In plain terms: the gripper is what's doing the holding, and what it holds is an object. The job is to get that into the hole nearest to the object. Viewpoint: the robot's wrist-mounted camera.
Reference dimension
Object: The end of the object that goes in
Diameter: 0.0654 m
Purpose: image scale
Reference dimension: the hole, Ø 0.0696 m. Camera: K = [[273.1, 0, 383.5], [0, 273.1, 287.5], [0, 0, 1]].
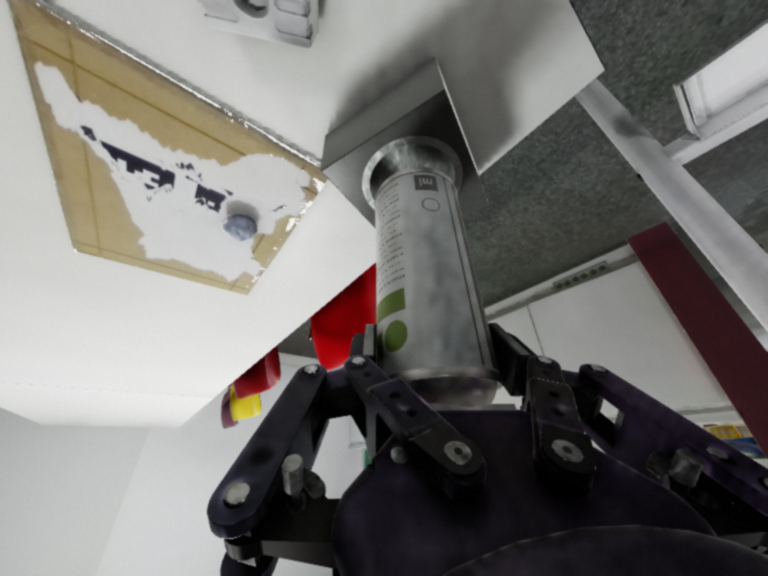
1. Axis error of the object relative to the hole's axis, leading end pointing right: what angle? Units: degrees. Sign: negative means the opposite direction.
0
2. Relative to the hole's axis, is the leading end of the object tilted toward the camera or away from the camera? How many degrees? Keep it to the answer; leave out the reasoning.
0 deg
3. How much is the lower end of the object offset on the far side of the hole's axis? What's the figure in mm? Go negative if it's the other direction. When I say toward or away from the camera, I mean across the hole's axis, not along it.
+3.3
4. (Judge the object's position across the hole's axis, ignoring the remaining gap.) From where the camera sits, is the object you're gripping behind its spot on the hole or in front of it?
Behind
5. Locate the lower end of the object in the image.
(415, 203)
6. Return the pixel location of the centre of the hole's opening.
(411, 185)
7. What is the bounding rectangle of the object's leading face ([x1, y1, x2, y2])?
[374, 166, 457, 232]
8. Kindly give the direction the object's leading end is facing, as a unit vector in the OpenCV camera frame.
[-0.02, -0.85, 0.52]
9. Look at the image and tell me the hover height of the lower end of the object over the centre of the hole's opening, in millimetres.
18.6
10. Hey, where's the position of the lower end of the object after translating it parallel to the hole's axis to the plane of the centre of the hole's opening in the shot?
(413, 188)
